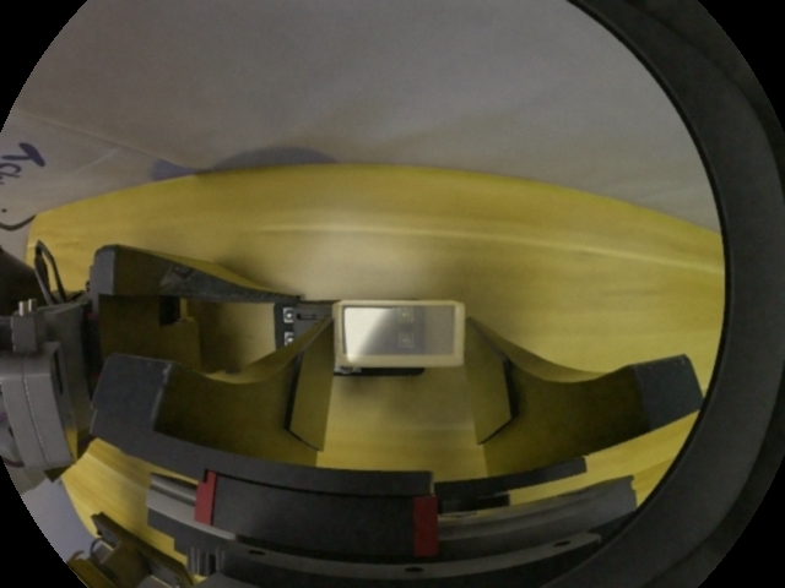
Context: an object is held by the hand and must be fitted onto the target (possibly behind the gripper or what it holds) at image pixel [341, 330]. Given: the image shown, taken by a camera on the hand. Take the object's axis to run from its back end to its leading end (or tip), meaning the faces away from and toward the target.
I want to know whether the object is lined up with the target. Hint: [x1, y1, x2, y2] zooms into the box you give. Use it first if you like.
[280, 180, 620, 520]
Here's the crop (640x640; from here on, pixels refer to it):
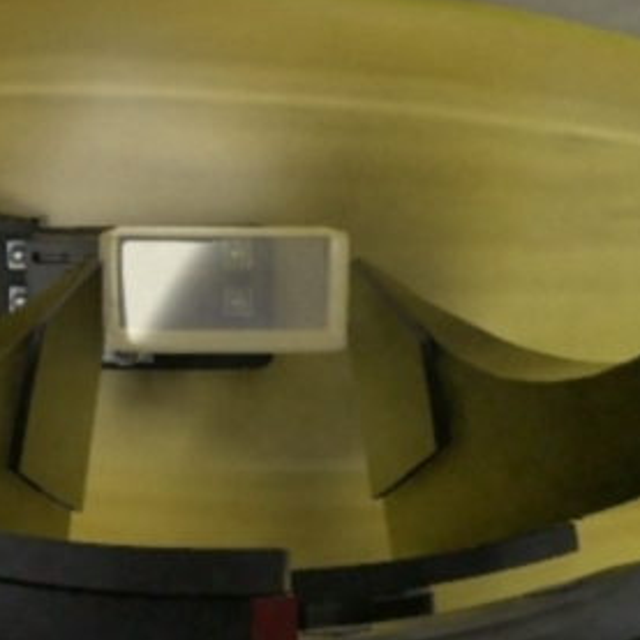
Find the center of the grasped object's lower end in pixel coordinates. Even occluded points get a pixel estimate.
(223, 281)
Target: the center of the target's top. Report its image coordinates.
(117, 284)
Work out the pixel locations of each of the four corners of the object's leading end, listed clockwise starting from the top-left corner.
(113, 226), (332, 227), (330, 332), (115, 331)
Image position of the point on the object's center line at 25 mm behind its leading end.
(224, 294)
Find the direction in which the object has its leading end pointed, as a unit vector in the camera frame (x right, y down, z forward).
[0.01, -0.02, 1.00]
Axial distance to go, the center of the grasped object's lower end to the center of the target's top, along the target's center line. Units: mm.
Unclear when looking along the axis: about 0 to 9 mm. A look from the side would settle it.
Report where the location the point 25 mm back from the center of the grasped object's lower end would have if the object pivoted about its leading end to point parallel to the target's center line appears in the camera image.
(225, 294)
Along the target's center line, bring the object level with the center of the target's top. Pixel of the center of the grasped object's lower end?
(223, 279)
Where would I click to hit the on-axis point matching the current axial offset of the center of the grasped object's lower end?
(115, 285)
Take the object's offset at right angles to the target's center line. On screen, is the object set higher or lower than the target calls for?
higher
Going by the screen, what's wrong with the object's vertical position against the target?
It's high
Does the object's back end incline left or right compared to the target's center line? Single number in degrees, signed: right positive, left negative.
-0.3
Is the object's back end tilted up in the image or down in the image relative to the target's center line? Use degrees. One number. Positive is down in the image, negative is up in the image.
0.1
